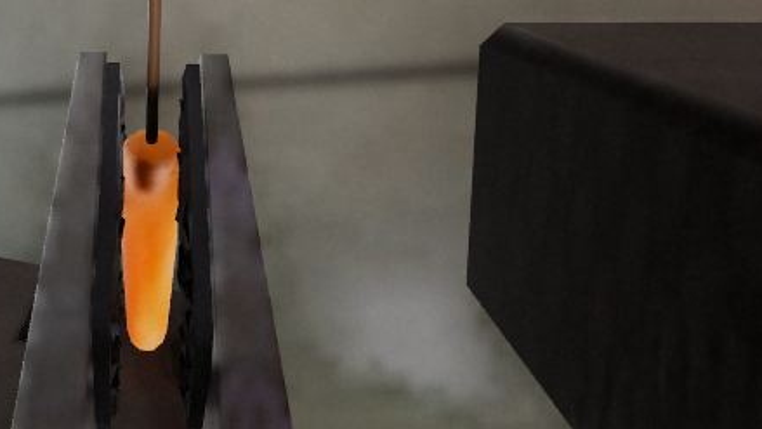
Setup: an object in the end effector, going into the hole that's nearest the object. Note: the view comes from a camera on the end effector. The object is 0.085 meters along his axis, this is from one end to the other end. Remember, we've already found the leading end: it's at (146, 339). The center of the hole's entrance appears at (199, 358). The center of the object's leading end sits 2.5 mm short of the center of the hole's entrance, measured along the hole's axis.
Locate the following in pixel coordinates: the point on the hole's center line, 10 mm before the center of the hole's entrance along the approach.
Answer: (198, 323)

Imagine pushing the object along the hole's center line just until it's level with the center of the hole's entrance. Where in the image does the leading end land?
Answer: (147, 347)

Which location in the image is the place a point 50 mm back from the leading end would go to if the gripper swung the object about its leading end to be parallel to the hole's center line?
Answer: (127, 129)

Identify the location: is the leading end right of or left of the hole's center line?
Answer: Left

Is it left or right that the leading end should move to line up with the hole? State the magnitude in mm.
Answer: Right, 9.3 mm

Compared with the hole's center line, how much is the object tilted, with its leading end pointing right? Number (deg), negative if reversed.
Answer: -4

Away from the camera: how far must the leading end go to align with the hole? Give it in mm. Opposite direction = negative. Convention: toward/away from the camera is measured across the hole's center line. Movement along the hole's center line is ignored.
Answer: -2.7

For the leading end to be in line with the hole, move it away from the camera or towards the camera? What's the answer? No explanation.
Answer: Towards

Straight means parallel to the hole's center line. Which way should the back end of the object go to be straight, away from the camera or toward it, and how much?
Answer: Toward the camera, 2 degrees.

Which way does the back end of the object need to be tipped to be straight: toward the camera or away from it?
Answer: The back end needs to be tipped toward the camera.
